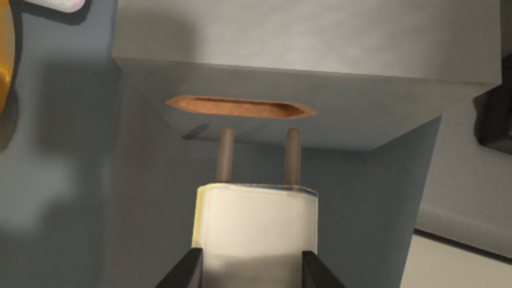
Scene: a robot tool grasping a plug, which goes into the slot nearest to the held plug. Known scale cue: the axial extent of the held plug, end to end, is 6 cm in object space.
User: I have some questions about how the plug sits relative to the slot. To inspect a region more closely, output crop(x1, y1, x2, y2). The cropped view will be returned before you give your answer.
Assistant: crop(140, 28, 400, 288)
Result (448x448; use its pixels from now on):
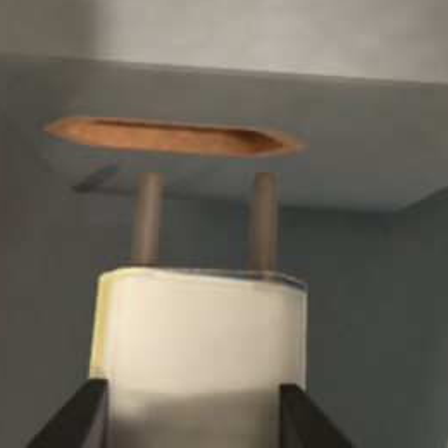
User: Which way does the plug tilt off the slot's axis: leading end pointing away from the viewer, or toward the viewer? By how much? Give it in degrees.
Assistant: 10 degrees away
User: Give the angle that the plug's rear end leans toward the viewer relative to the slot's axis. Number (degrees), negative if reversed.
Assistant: 10
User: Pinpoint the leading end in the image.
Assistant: (207, 172)
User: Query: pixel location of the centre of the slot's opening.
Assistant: (175, 138)
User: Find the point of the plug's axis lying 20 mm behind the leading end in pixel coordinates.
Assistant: (201, 285)
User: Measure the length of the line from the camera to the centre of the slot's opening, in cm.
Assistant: 13.3 cm
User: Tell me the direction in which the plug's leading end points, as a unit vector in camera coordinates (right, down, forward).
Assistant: [0.06, -0.94, 0.33]
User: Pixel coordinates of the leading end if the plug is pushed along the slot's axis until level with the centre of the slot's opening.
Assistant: (209, 139)
